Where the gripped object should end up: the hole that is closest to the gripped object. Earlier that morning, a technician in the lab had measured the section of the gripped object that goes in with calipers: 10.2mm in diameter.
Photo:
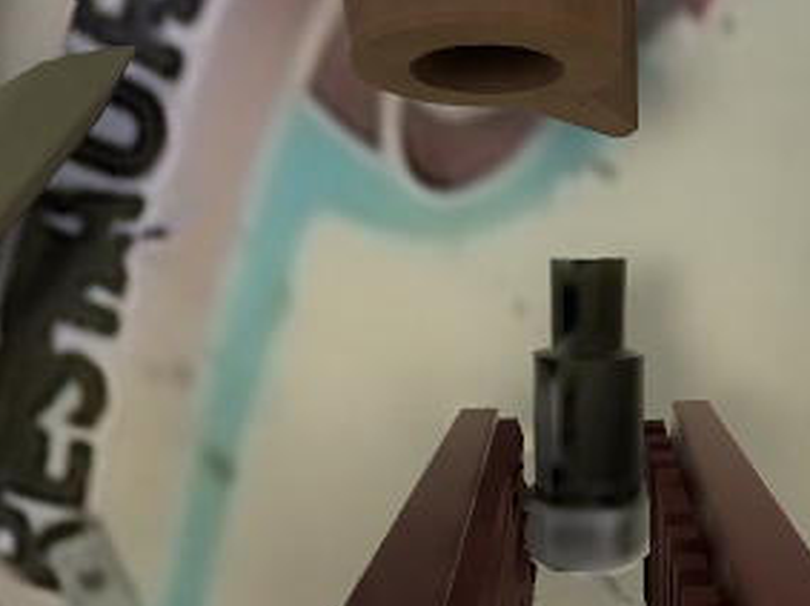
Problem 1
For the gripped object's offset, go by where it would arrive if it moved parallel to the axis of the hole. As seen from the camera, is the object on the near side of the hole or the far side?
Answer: far
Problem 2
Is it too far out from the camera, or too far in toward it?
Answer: Too far out from the camera, 1.4 mm.
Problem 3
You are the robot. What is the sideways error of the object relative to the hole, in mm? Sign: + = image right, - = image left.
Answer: +7.7 mm
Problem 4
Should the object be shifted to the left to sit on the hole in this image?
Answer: Yes
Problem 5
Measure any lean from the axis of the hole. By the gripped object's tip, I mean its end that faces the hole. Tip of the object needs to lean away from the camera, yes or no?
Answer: Yes
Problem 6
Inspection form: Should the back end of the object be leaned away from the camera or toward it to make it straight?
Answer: The back end should be leaned 6° toward the camera.
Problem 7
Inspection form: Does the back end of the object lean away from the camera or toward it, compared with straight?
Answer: The back end leans 6° away from the camera.
